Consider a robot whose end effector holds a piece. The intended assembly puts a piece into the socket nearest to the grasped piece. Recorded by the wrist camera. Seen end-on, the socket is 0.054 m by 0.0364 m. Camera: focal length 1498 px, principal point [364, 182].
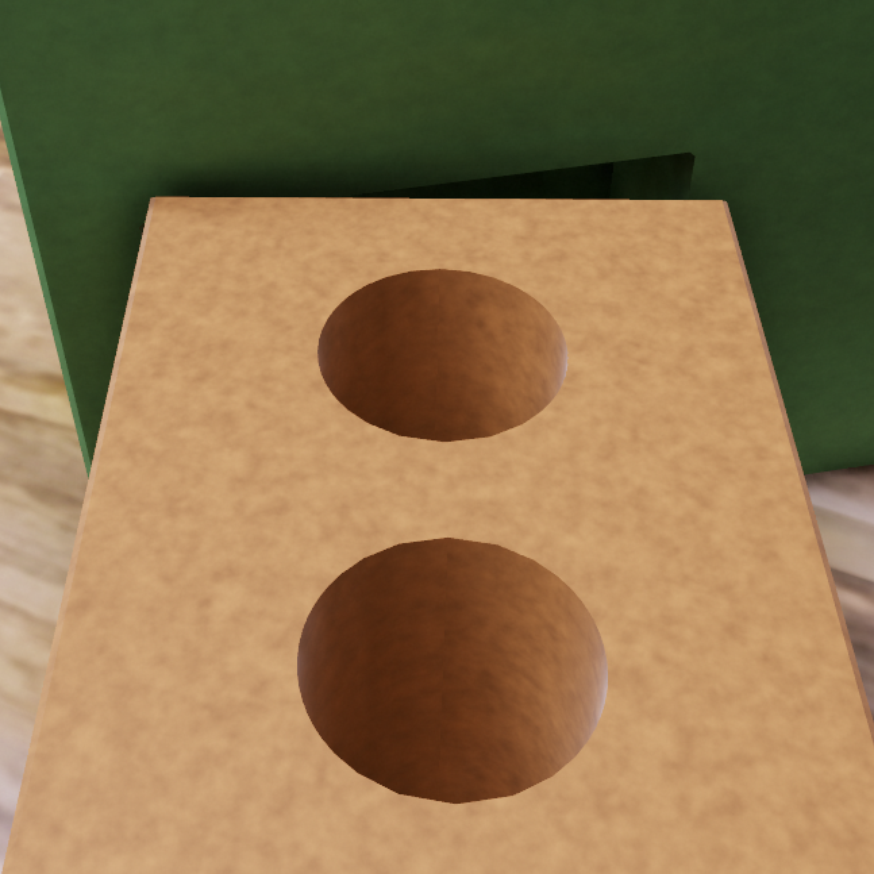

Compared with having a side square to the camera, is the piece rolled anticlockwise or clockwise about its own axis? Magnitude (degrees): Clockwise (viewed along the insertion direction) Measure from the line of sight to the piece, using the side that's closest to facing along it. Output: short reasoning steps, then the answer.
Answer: Across its leading end, its midline runs from [166, 333] to [703, 337]
Square to the camera, that would run from [167, 340] to [704, 330]
So it's rolled about 2° clockwise
Answer: 2° clockwise
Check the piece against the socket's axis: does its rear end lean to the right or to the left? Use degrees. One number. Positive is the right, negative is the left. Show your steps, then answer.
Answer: Leading end at [433, 335]
50 mm back along its center line: [445, 822]
If it were straight, that would be at [567, 845]
The difference has a component of 110.3 px to the left
At about 14.04 px/mm, that's 110.3 / 14.04 = 7.9 mm
Its rear end leans asin(7.9 / 50) = 9° that way, so its leading end points to the right
Answer: -9
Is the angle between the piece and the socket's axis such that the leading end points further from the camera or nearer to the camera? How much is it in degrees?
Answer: 7° further
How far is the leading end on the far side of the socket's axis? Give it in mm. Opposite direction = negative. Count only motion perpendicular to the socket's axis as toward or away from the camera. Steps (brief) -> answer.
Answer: Leading end at [433, 335], socket at [422, 315]
Gap along the axis ≈ 8.1 mm
Pushed straight in, it lands at [418, 275]
Its miss has a component of 39.6 px nearer to the camera
Scale that way ≈ 6.61 px/mm
Offset = 39.6 / 6.61 = 6.0 mm
Answer: -6.0
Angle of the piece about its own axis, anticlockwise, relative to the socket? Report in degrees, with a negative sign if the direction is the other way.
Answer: -1
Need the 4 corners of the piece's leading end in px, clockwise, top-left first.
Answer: [150, 192], [727, 196], [682, 459], [181, 455]
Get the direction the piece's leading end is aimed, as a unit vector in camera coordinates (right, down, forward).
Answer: [0.02, -0.60, 0.80]
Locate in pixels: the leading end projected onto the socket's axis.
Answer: [437, 375]
